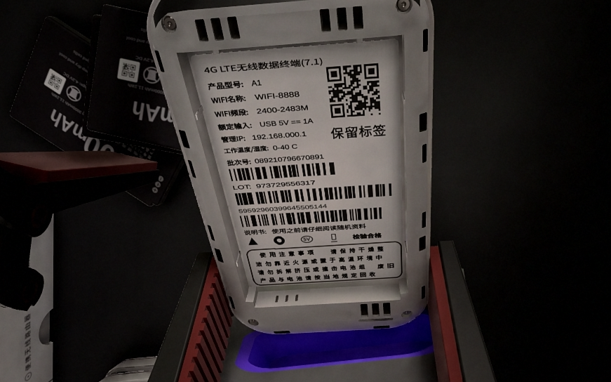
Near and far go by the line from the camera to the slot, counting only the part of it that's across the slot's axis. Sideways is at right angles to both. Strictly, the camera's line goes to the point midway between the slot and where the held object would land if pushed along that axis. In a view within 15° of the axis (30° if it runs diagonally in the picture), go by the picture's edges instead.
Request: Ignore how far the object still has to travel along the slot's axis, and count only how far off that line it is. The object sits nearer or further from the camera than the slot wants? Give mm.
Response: Further, 5.0 mm.
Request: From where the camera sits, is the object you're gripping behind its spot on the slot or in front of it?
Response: Behind
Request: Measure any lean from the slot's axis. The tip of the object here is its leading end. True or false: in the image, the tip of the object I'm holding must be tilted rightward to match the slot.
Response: True
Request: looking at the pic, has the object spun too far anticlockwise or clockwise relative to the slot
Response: anticlockwise
